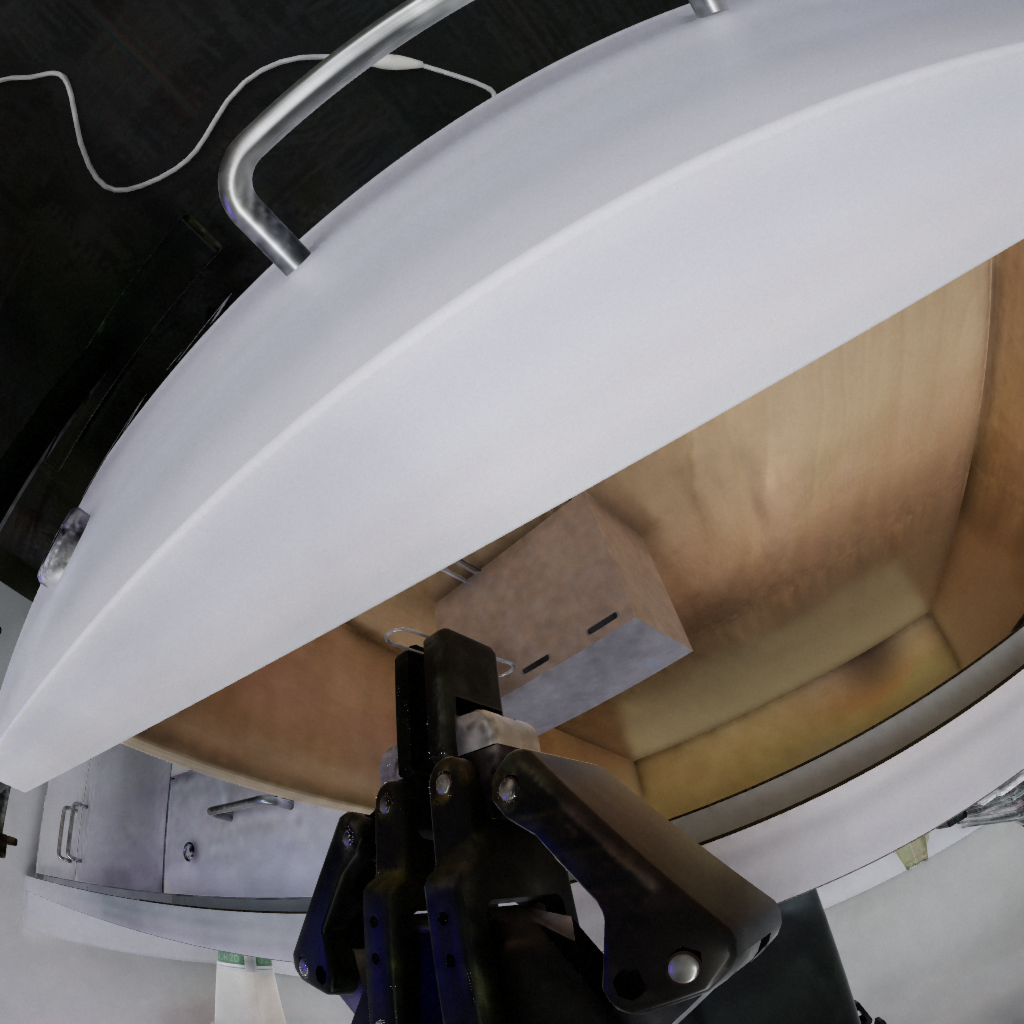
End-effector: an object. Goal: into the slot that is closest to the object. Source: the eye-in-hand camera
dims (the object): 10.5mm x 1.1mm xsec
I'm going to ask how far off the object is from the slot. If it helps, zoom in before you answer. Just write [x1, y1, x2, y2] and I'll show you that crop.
[480, 620, 580, 720]
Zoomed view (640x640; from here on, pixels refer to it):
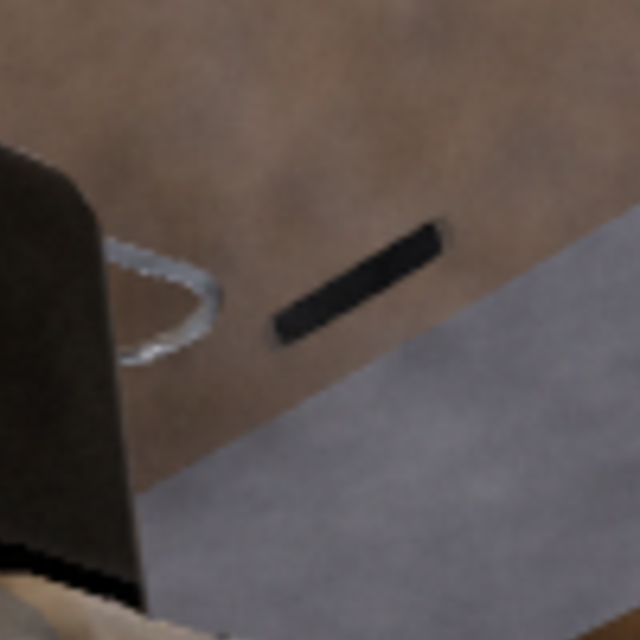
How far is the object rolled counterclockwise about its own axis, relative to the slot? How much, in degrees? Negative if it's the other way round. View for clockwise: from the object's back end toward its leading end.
-0.2
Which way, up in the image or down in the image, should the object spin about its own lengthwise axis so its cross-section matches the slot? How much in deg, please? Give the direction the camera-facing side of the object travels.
0.2 degrees up
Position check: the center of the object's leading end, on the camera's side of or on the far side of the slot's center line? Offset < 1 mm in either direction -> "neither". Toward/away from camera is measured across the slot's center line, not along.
neither
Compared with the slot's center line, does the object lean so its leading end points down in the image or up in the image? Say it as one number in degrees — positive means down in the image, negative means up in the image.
-2.1
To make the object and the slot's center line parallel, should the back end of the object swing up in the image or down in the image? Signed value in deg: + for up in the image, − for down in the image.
2.1
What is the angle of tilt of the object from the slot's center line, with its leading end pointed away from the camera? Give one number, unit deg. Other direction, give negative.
2.2
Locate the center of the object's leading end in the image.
(191, 337)
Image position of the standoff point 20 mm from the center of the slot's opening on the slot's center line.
(93, 185)
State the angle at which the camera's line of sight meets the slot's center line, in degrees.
43.1
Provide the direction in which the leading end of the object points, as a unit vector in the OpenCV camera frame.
[0.66, 0.41, 0.64]
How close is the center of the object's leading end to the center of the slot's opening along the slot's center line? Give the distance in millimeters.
9.9 mm
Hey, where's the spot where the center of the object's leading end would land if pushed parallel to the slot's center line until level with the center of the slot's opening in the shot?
(319, 380)
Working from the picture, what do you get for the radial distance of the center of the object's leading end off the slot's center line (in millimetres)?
5.4
